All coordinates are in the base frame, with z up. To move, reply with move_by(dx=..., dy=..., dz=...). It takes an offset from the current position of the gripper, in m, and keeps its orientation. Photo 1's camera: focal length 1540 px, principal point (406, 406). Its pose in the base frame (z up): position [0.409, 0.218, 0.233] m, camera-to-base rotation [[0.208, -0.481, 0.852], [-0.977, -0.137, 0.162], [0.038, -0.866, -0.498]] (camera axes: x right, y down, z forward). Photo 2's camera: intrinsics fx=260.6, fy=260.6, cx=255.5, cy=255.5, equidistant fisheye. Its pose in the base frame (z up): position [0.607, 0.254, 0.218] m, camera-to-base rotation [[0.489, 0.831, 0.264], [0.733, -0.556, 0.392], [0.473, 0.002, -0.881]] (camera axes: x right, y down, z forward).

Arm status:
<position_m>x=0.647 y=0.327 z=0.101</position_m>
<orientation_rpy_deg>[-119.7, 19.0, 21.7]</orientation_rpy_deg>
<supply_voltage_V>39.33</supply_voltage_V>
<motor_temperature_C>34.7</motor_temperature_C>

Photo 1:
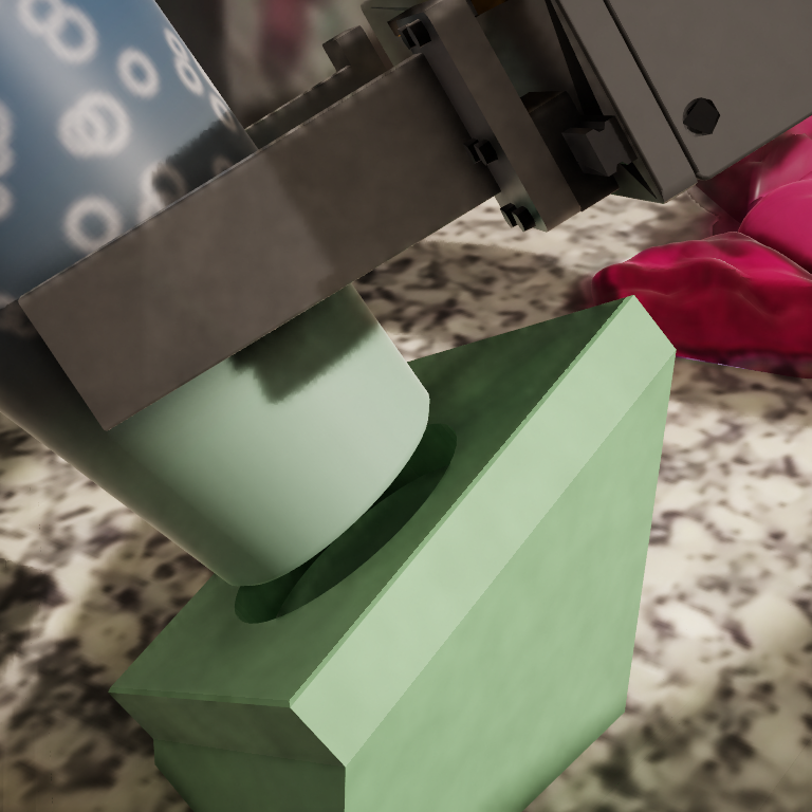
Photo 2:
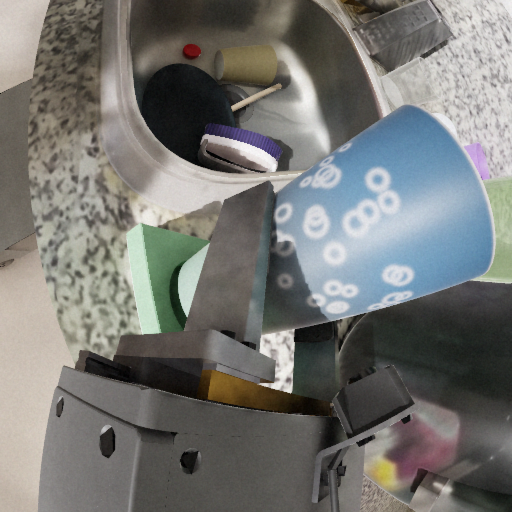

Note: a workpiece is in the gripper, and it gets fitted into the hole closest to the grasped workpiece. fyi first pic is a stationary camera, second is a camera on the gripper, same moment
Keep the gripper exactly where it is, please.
move_by(dx=0.000, dy=0.000, dz=0.000)
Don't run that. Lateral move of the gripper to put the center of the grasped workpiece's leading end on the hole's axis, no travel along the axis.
move_by(dx=0.001, dy=0.002, dz=-0.002)
